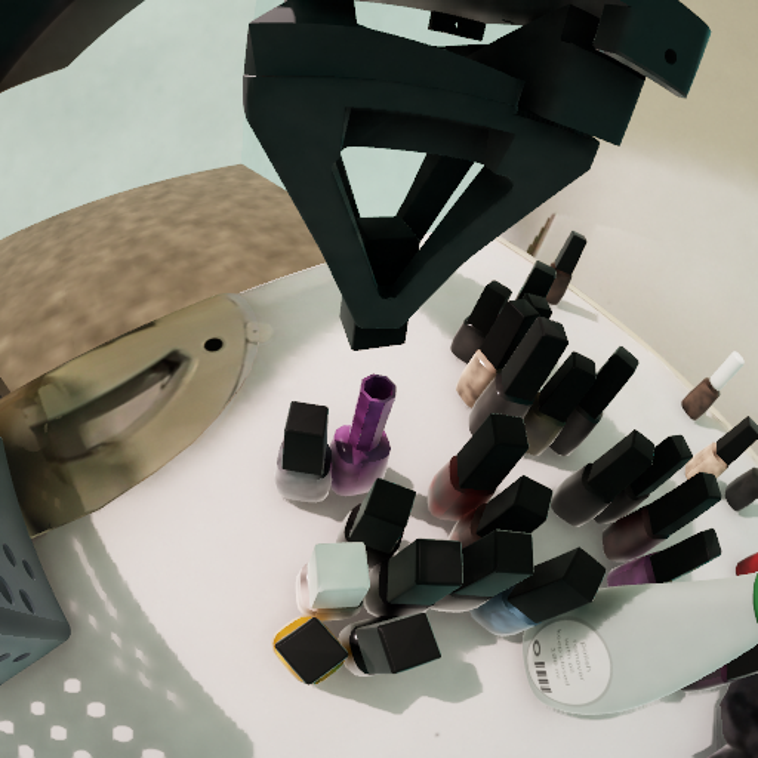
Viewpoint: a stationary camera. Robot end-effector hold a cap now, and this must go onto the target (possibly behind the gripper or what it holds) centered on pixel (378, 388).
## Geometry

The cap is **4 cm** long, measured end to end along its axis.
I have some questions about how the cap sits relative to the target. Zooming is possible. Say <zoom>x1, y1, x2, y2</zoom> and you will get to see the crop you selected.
<zoom>260, 190, 550, 480</zoom>
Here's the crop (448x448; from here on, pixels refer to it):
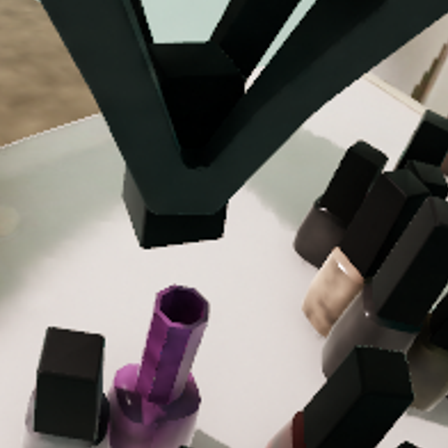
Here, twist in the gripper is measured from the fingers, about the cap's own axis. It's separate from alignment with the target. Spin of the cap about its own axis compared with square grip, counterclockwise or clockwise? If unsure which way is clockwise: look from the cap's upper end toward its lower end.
counterclockwise
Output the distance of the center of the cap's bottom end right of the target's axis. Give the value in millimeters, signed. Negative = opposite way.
-8.3
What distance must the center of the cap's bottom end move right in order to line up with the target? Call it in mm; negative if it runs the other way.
8.3
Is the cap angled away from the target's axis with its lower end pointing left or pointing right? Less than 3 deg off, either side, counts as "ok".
right
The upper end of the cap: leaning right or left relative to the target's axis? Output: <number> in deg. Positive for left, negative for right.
4.2
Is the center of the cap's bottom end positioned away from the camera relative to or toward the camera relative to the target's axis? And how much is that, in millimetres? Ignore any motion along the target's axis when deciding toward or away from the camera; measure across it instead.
4.6 mm away
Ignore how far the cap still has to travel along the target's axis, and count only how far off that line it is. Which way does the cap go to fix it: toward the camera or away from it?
Toward the camera, 4.6 mm.
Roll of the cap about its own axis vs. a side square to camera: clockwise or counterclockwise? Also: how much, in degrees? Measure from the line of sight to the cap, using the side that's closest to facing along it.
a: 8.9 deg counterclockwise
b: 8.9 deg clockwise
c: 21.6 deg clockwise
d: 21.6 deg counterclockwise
d
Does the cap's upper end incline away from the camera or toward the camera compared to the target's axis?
toward
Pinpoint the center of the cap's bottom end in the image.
(171, 214)
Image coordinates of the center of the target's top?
(182, 306)
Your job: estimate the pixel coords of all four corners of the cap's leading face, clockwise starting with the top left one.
(120, 192), (198, 183), (225, 238), (140, 250)
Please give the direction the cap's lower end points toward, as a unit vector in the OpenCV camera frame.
[-0.11, 0.64, 0.76]
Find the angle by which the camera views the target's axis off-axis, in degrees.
41.4
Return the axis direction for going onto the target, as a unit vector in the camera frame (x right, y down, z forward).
[-0.19, 0.65, 0.73]
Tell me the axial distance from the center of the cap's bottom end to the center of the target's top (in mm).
24.8
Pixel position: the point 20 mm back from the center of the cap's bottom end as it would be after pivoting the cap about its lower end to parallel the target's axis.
(188, 143)
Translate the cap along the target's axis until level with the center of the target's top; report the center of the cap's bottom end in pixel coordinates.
(154, 285)
